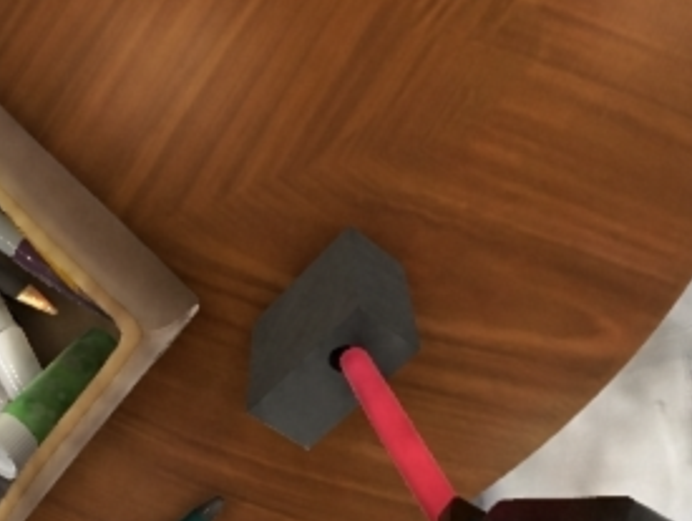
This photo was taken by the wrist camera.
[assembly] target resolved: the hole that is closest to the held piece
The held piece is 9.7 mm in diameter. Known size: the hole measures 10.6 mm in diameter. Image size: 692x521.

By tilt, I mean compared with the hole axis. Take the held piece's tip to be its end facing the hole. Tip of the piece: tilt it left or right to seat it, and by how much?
Right by 17.8°
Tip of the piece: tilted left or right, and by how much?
Left by 17.8°
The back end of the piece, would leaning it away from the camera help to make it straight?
No
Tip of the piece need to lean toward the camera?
No
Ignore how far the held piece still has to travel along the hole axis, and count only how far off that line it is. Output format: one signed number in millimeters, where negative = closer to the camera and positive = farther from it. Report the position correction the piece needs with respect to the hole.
3.7
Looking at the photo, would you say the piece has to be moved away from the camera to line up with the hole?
Yes
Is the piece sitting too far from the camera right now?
No
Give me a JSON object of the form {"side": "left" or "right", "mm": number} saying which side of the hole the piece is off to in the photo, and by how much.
{"side": "right", "mm": 2.0}
